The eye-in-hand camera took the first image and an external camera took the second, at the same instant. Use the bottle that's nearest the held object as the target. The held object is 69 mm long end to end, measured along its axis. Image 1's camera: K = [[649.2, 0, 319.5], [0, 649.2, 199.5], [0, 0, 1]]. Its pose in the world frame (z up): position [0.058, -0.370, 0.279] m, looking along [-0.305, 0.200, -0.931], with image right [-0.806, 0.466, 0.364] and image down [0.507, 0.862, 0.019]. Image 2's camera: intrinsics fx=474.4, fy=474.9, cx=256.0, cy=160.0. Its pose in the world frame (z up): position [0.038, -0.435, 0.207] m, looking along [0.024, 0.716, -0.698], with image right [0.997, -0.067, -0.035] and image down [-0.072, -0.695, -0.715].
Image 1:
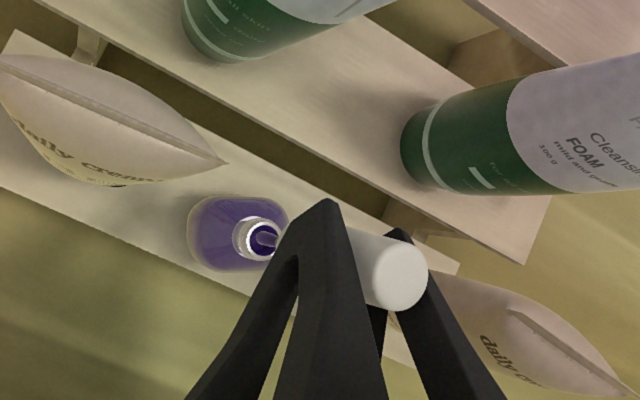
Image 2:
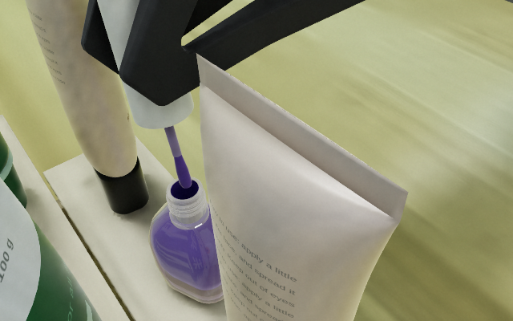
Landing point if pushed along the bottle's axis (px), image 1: (256, 236)
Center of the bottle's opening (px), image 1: (264, 240)
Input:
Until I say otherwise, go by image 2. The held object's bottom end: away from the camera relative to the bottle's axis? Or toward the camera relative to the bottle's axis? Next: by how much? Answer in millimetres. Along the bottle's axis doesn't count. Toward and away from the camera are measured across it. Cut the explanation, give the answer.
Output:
Toward, 2.7 mm
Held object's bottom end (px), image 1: (260, 237)
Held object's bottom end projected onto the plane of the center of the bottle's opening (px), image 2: (188, 194)
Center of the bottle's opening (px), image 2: (184, 188)
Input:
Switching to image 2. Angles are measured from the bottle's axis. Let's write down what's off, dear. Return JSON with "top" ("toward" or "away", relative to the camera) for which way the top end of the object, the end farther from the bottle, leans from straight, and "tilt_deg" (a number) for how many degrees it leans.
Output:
{"top": "away", "tilt_deg": 7.7}
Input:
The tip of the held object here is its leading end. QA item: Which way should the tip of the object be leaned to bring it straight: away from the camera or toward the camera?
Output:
The tip should be leaned 7.7° away from the camera.
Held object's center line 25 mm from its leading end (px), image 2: (166, 119)
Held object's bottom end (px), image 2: (186, 185)
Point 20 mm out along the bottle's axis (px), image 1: (285, 246)
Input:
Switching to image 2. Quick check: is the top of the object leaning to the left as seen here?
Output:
Yes.
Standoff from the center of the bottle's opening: 4.0 mm
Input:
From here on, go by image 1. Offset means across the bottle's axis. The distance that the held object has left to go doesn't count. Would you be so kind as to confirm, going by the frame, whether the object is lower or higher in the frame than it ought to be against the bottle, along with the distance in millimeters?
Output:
Higher, 0.7 mm
